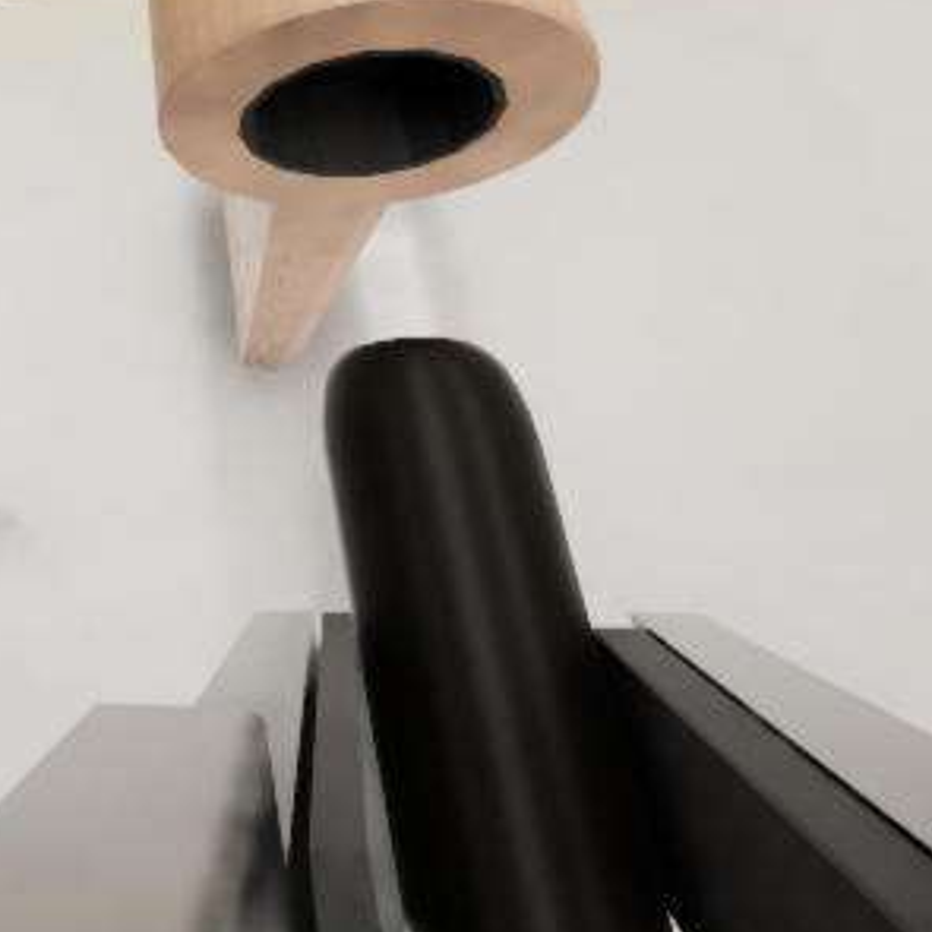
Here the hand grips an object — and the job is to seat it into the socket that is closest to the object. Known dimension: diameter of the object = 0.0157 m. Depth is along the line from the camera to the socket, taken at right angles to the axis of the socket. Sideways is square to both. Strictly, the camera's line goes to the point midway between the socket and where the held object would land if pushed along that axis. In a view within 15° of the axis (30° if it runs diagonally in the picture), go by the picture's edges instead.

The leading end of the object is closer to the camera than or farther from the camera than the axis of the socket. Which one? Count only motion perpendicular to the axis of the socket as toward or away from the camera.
Farther
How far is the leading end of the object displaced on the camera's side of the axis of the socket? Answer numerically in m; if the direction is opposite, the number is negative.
-0.0066
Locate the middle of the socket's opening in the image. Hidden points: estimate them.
(368, 119)
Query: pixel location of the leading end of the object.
(408, 355)
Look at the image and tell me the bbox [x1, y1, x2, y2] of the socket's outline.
[247, 55, 497, 173]
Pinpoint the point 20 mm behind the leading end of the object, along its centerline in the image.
(472, 644)
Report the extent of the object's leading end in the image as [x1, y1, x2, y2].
[323, 326, 497, 381]
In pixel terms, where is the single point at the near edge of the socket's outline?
(355, 58)
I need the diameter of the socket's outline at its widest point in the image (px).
251
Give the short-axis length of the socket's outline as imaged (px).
115
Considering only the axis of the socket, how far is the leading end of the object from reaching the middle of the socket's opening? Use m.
0.0185 m
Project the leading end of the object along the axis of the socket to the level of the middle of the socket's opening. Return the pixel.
(364, 155)
